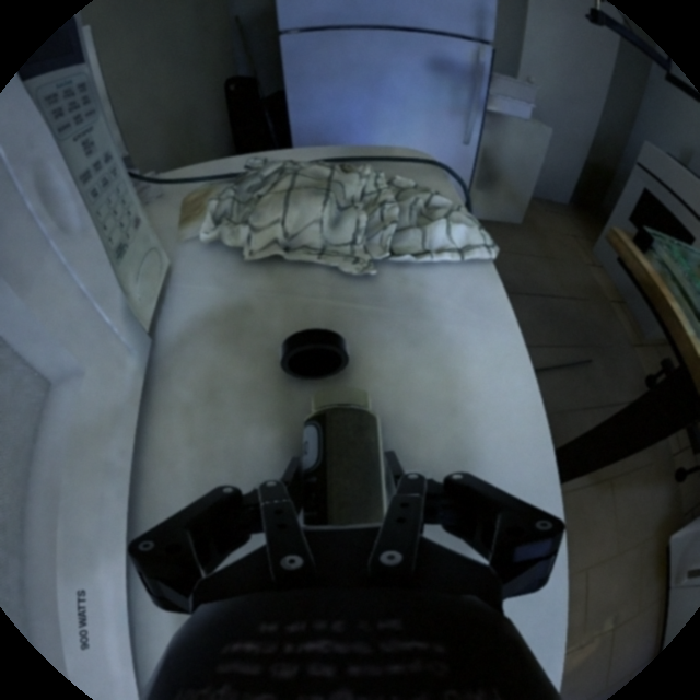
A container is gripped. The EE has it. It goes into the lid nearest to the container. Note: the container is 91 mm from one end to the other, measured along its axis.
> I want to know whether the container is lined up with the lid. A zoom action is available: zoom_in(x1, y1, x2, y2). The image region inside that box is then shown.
zoom_in(210, 290, 490, 570)
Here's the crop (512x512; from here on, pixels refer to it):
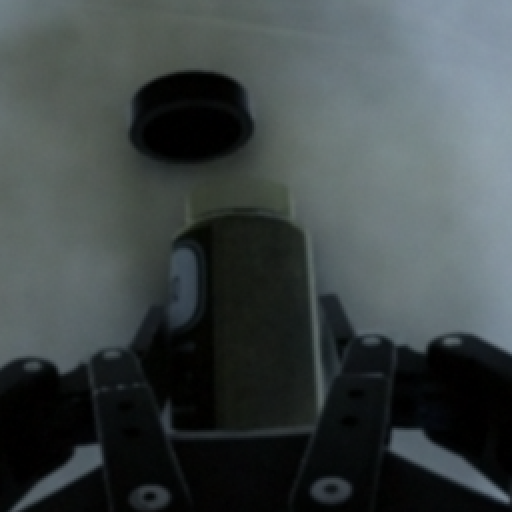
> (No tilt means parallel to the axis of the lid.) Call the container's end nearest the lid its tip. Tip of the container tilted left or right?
Right
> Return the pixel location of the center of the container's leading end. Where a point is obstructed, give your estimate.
[239, 199]
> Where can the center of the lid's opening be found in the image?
[192, 134]
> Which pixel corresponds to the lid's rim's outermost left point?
[142, 140]
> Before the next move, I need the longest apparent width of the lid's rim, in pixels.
99 px
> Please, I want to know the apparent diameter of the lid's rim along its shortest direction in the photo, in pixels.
51 px
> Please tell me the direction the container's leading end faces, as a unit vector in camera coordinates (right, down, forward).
[-0.04, -0.84, 0.54]
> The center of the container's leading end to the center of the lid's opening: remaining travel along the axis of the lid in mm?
27 mm
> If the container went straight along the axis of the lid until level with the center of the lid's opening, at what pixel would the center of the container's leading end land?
[230, 130]
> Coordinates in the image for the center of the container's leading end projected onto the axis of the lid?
[198, 204]
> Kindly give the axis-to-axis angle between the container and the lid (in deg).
5.6 degrees
